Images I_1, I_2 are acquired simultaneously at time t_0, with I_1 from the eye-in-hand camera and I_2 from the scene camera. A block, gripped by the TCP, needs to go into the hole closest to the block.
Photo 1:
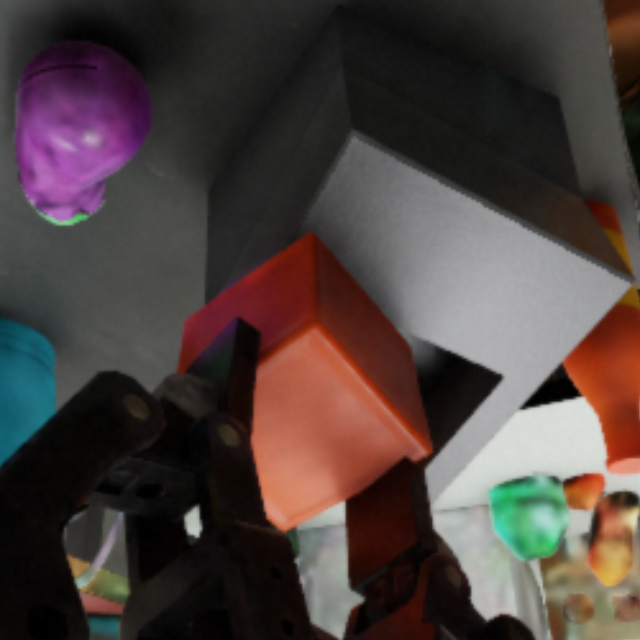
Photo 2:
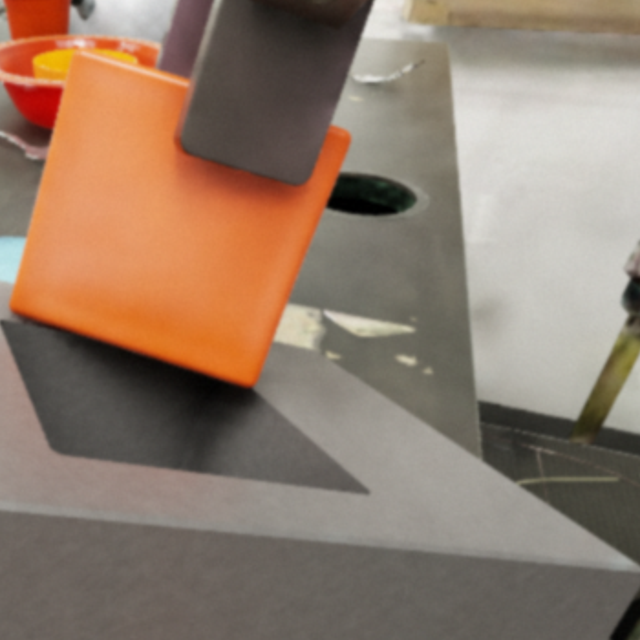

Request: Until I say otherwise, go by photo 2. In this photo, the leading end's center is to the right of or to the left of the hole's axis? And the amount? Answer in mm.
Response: Left, 8.0 mm
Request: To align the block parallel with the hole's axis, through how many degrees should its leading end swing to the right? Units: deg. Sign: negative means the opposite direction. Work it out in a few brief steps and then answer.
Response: Leading end at [138, 324]
30 mm back along its center line: [184, 182]
If it were straight, that would be at [185, 182]
The difference has a component of 1.0 px to the left
At about 5.11 px/mm, that's 1.0 / 5.11 = 0.2 mm
Its tail end leans asin(0.2 / 30) = 0° that way
Final answer: 0
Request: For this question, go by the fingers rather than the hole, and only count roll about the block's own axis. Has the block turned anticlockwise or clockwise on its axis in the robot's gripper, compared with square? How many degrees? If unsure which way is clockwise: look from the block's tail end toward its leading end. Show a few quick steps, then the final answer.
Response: Across its leading end, its midline runs from [34, 291] to [244, 358]
Square in the fingers, that would run from [31, 295] to [240, 351]
So it's rolled about 12° clockwise
Final answer: Clockwise, 12°
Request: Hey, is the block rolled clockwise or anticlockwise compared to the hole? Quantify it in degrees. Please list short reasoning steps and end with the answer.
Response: Across its leading end, its midline runs from [34, 291] to [244, 358]
Matched to the hole, that would run from [33, 302] to [232, 344]
So it's rolled about 24° clockwise
Final answer: Clockwise, 24°
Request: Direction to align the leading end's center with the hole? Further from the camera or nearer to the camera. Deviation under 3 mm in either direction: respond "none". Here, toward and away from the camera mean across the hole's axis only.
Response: Nearer
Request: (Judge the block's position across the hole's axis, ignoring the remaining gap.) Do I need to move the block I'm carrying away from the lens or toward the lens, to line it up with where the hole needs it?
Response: I need to move it toward the lens.
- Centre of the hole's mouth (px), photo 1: [393, 402]
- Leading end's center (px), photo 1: [298, 333]
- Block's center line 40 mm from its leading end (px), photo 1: [297, 425]
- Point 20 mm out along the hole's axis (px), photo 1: [400, 446]
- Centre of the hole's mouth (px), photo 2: [162, 396]
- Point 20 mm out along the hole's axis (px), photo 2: [204, 274]
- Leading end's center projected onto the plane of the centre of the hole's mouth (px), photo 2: [137, 327]
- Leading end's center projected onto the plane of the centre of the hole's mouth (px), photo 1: [298, 332]
